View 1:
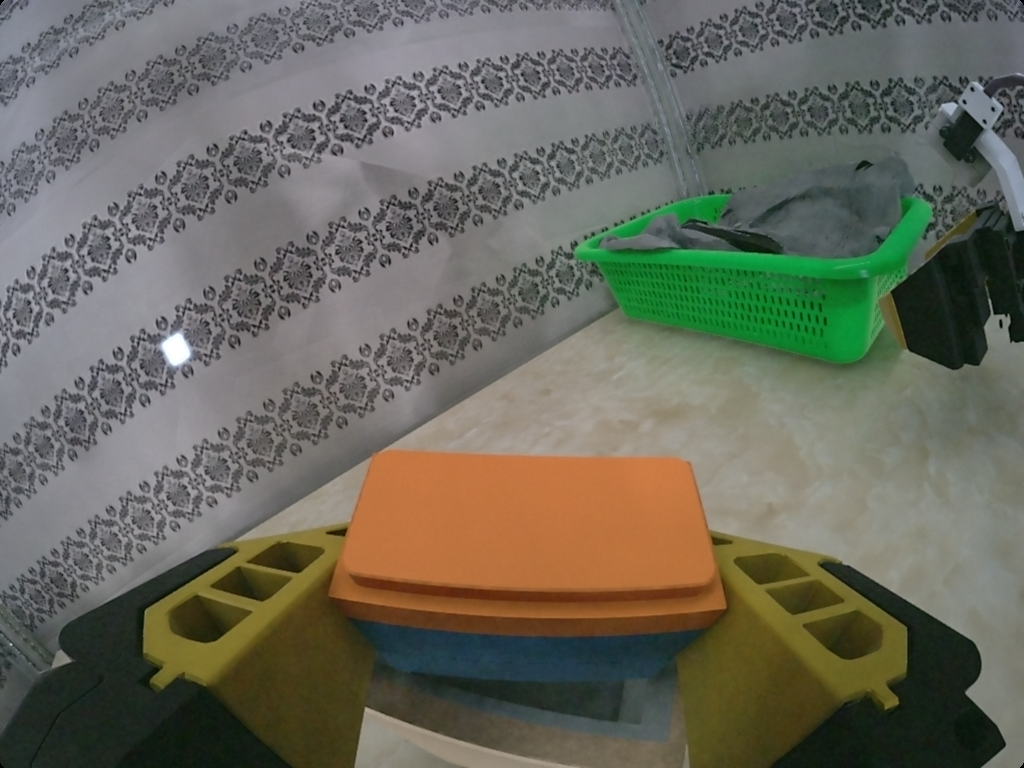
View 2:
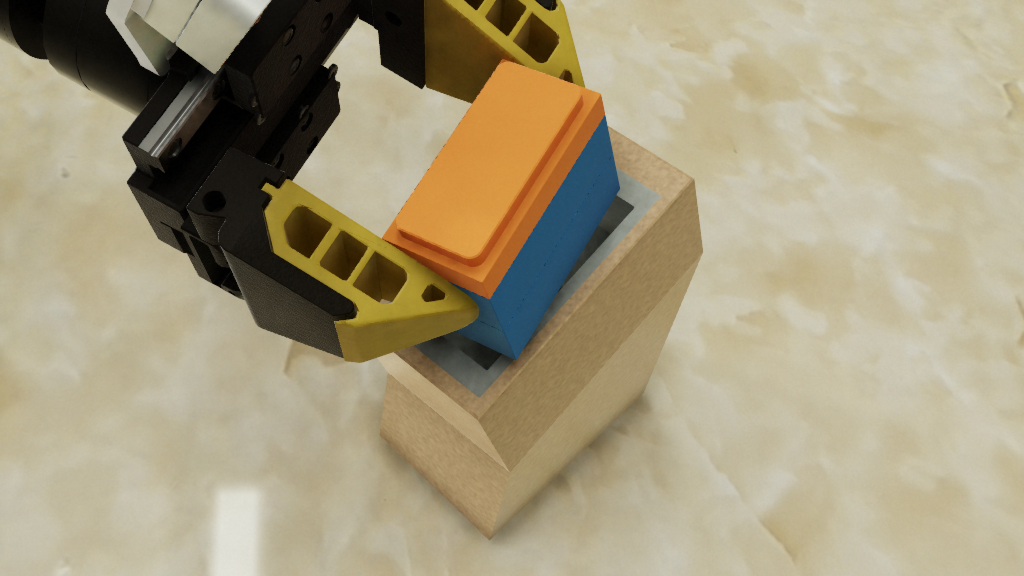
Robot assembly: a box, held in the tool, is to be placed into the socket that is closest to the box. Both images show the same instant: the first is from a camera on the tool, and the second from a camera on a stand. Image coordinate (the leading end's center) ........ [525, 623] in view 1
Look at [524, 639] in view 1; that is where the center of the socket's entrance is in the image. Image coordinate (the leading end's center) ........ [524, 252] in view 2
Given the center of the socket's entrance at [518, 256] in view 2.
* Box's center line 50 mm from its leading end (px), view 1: [530, 523]
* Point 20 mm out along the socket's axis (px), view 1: [527, 614]
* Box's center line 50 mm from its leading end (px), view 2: [491, 160]
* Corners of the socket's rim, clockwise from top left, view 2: [547, 150], [635, 207], [487, 370], [402, 304]
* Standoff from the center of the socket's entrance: 4 mm
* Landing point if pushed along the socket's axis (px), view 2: [527, 259]
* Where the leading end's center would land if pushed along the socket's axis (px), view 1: [525, 628]
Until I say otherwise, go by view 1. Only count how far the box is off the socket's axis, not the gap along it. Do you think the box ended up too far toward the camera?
No
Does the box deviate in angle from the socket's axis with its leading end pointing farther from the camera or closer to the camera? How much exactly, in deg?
0°
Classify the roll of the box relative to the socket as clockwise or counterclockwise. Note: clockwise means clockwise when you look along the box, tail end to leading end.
Counterclockwise
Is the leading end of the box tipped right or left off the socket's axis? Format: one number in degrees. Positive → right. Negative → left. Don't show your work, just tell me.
+1
